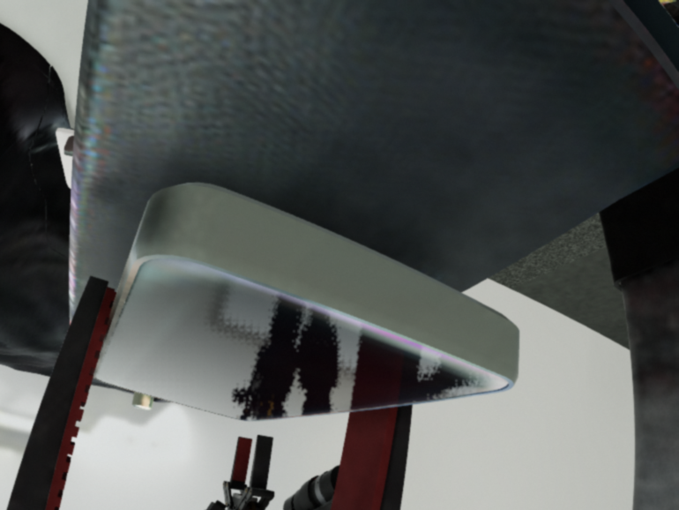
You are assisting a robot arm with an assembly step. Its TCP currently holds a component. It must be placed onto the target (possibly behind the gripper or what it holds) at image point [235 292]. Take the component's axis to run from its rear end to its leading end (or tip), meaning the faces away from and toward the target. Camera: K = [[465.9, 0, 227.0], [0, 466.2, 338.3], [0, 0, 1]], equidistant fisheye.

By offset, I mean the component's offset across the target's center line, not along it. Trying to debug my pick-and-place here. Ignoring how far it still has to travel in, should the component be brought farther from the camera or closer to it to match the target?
Farther

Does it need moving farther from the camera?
Yes.

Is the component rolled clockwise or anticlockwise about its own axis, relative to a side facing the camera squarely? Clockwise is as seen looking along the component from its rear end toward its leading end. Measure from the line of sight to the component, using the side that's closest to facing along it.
clockwise

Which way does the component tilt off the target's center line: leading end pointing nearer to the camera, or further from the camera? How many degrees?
1° nearer

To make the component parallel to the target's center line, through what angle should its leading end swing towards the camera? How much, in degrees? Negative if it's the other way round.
-1

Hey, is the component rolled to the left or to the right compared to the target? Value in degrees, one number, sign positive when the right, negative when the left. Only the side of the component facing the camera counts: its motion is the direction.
1

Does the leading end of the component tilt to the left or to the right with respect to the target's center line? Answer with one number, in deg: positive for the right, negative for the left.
4

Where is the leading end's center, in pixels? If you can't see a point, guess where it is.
(234, 343)

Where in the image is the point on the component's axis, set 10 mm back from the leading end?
(227, 373)

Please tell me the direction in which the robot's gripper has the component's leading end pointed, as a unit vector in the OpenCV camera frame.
[0.22, -0.94, 0.27]

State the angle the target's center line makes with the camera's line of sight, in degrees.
67

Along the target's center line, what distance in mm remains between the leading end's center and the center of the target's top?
22.1 mm

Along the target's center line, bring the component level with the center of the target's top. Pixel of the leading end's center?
(244, 280)

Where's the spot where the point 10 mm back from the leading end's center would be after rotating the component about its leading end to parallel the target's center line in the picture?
(229, 373)
